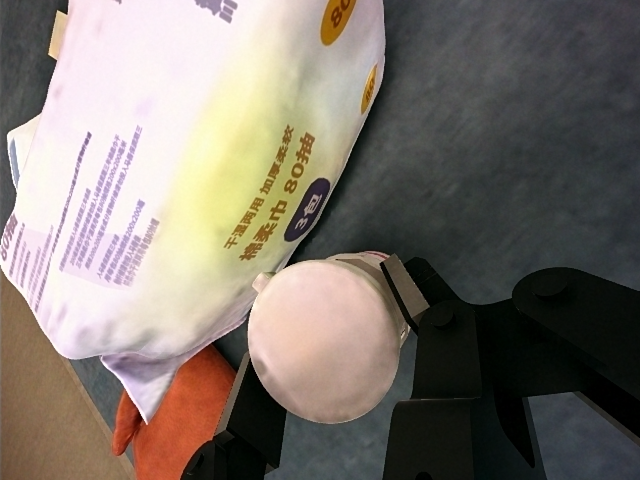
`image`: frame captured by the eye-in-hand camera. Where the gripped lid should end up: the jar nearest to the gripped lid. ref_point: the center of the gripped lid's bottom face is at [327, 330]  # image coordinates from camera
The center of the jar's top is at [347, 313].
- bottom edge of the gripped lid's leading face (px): [325, 402]
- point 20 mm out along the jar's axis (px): [330, 329]
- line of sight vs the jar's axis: 25.4°
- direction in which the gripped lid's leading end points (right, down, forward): [0.31, 0.06, 0.95]
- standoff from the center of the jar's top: 18.4 mm
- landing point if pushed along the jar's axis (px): [344, 315]
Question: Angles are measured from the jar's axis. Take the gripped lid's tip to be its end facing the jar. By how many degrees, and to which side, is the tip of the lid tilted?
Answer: 6.2° to the left
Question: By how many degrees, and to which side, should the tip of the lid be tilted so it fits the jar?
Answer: 6.2° to the right
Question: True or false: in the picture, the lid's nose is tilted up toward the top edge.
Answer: False
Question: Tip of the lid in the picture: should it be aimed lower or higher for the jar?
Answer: higher
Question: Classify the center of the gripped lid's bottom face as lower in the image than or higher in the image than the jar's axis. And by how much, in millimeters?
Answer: lower, 1.2 mm
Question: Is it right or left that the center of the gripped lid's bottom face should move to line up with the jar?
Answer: right
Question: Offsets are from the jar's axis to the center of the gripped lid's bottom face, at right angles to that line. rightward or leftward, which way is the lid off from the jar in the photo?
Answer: leftward
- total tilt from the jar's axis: 8.8°
